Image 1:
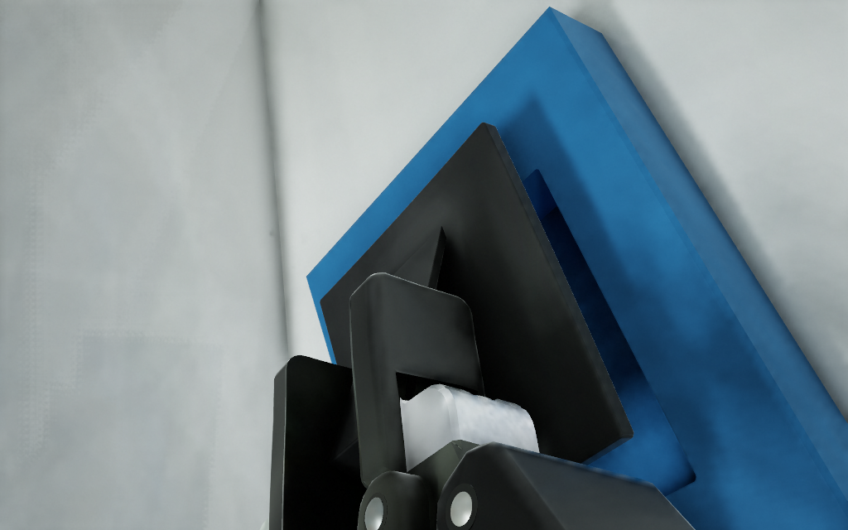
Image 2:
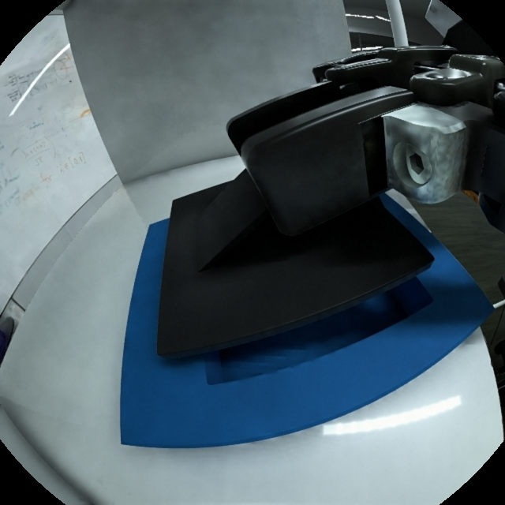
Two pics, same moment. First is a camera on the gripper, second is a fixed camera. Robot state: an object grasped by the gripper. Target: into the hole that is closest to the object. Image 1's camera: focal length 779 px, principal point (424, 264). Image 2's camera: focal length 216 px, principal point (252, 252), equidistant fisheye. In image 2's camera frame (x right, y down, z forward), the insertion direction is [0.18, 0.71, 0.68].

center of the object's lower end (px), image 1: (451, 353)
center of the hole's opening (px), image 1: (494, 390)
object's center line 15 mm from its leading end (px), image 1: (393, 349)
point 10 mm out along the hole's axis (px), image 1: (460, 390)
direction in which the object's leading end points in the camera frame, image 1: [0.77, 0.13, 0.62]
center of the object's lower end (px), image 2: (271, 228)
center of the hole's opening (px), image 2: (297, 258)
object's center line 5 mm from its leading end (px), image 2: (268, 215)
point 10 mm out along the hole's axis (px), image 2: (296, 236)
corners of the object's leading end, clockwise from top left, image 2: (176, 208), (322, 164), (429, 270), (166, 361)
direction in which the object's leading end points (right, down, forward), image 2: [0.22, 0.67, 0.70]
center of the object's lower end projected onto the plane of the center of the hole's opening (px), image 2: (276, 256)
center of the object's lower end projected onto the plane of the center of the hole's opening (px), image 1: (493, 355)
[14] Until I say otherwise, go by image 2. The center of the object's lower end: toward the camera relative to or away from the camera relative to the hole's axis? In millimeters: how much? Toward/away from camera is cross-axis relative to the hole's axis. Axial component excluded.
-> 2 mm away
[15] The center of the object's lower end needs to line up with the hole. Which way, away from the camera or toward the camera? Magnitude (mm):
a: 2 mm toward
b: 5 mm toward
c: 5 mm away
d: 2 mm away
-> a
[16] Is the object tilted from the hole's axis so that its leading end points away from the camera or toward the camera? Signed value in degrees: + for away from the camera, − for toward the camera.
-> 2
